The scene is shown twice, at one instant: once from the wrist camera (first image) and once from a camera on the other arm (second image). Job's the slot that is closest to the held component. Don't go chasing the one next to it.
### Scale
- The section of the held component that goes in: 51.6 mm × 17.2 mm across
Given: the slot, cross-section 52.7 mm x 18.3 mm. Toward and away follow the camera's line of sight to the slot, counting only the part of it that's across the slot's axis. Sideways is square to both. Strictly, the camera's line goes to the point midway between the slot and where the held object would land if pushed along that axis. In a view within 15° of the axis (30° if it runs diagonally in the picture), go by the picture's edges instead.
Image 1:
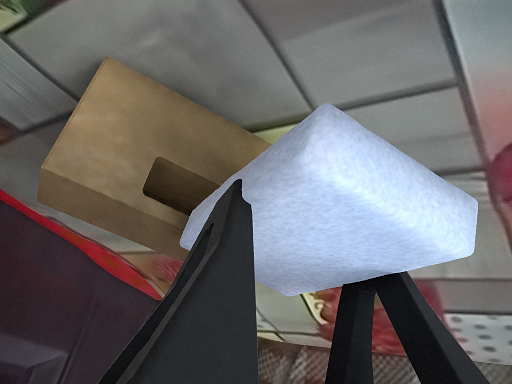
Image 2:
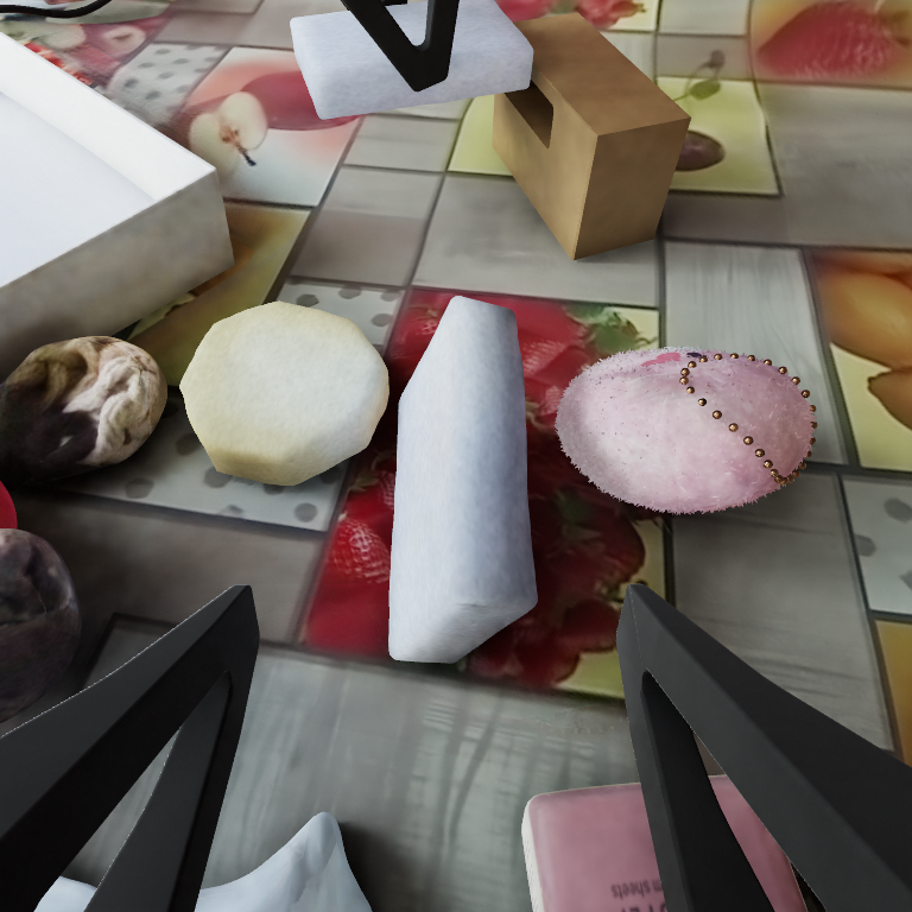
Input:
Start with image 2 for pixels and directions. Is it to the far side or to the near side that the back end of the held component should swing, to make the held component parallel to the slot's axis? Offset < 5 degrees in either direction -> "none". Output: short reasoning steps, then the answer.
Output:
If it were straight, the held component would be seen about 68° from end-on
It's seen about 68° from end-on
Its back end leans 68 - 68 = 0°
Answer: none

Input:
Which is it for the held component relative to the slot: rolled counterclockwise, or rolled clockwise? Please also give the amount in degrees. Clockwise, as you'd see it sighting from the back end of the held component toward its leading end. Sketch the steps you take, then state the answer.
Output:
Across its leading end, its midline runs from (508, 60) to (512, 18)
Matched to the slot, that would run from (508, 61) to (512, 18)
So it's rolled about 2° clockwise
Answer: 2 degrees clockwise

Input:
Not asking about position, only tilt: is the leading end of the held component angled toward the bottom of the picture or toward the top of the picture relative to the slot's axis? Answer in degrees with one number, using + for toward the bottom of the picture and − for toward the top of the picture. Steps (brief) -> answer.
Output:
Leading end at (510, 40)
50 mm back along its center line: (398, 54)
If it were straight, that would be at (398, 57)
The difference has a component of 3.0 px toward the top of the picture
At about 2.88 px/mm, that's 3.0 / 2.88 = 1.0 mm
Its back end leans asin(1.0 / 50) = 1° that way, so its leading end points toward the bottom of the picture
Answer: +1

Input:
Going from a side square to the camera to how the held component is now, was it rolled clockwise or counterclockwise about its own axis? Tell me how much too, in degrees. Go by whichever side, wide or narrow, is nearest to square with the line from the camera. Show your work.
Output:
Across its leading end, its midline runs from (508, 60) to (512, 18)
Square to the camera, that would run from (511, 62) to (509, 16)
So it's rolled about 25° clockwise
Answer: 25 degrees clockwise
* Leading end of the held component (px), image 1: (241, 254)
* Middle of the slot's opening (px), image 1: (209, 202)
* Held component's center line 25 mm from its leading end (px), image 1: (271, 241)
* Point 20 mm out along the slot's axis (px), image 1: (229, 185)
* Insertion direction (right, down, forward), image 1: [-0.45, 0.33, 0.83]
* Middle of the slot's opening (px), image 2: (526, 98)
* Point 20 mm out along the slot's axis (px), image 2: (483, 106)
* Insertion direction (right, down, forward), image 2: [0.94, -0.27, 0.19]
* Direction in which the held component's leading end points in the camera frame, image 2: [0.94, -0.26, 0.20]
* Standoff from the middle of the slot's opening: 0.9 mm
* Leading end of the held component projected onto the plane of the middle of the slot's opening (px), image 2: (512, 39)
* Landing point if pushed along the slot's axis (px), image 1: (240, 255)
